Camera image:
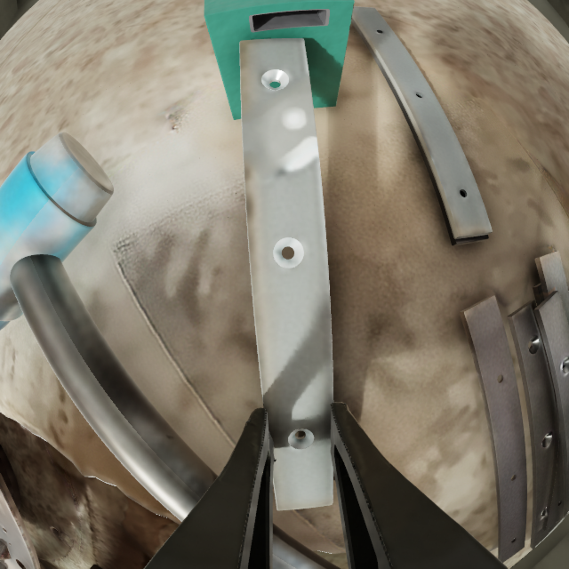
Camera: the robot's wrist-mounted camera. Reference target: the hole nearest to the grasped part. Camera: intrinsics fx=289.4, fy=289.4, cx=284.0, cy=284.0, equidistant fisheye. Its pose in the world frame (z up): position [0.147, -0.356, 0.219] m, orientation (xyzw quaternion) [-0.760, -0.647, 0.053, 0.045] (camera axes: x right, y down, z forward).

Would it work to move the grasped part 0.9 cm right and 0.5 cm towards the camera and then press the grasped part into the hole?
Not yet. Tilt the grasped part's back end 8° right and 12° towards the camera, pivoting on its leading end. Roll it 3° counterclockwise, as seen from its back end. Then make that move, and guide it straight in.
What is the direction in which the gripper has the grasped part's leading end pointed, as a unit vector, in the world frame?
[-0.97, 0.09, 0.23]
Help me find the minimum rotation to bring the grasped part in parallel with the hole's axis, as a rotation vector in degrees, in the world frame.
[0, -13, 6]
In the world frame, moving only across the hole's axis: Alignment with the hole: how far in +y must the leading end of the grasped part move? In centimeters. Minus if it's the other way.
0.8
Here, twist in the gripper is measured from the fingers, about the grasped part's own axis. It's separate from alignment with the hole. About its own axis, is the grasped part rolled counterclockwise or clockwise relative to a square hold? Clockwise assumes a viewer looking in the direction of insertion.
Clockwise
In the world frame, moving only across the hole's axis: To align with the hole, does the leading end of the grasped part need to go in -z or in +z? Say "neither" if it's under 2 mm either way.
+z
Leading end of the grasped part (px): (271, 41)
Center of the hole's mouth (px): (290, 19)
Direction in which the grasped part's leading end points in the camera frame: [-0.07, -0.99, -0.09]
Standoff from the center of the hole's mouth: 0.5 cm
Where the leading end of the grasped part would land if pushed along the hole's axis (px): (270, 35)
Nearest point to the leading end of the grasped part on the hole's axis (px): (292, 24)
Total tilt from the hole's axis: 14°
